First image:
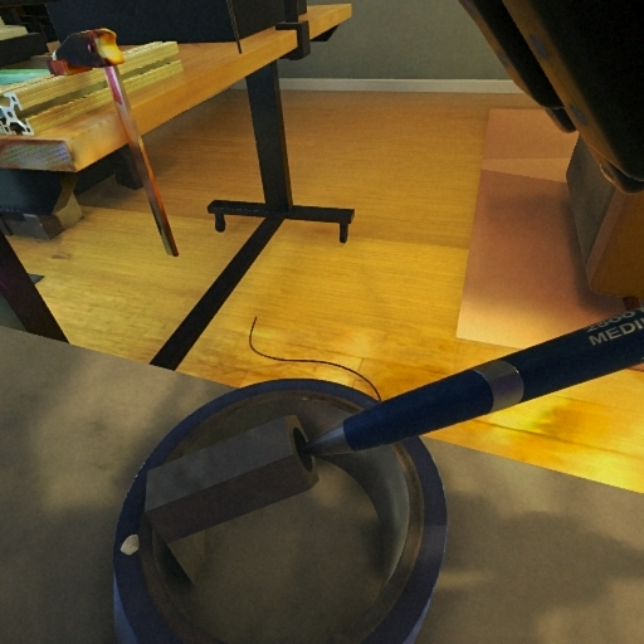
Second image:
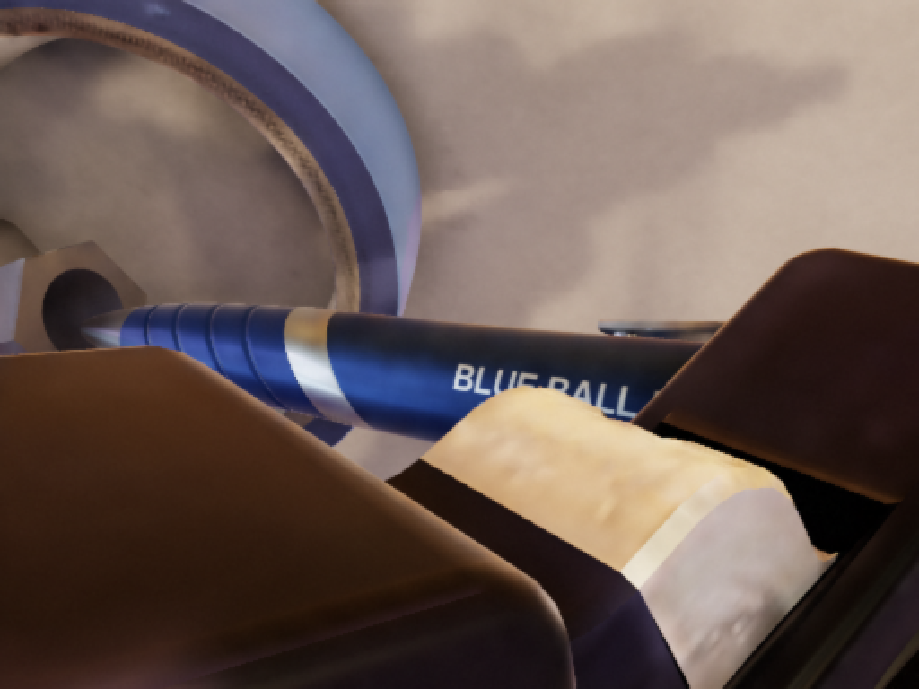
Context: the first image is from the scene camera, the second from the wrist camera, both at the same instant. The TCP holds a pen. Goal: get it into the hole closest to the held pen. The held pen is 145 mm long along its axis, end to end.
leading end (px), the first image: [304, 450]
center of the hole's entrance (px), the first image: [303, 449]
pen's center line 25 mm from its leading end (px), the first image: [390, 421]
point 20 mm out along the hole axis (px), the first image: [371, 422]
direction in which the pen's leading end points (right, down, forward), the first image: [-0.86, 0.39, 0.34]
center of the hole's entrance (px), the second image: [84, 315]
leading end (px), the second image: [89, 328]
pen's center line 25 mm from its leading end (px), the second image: [202, 346]
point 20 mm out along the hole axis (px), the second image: [174, 289]
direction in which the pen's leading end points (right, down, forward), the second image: [-0.78, -0.10, 0.62]
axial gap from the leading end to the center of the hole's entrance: 0.8 mm
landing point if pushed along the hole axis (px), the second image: [86, 329]
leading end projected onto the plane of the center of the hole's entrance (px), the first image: [302, 451]
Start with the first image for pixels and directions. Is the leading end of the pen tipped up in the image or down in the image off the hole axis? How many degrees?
2 deg up
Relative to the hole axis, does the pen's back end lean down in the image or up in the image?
down
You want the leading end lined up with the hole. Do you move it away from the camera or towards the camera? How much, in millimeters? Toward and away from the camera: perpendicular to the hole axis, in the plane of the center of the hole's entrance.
1.9 mm away
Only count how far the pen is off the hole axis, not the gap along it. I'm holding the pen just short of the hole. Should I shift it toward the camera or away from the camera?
I should shift it away from the camera.
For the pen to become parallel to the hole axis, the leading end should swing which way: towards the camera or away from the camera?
towards
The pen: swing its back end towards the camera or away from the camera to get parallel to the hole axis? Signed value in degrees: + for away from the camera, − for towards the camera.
14
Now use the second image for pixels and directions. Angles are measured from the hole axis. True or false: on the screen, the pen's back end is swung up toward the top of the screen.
False
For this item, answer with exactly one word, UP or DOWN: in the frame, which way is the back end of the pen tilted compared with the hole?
DOWN
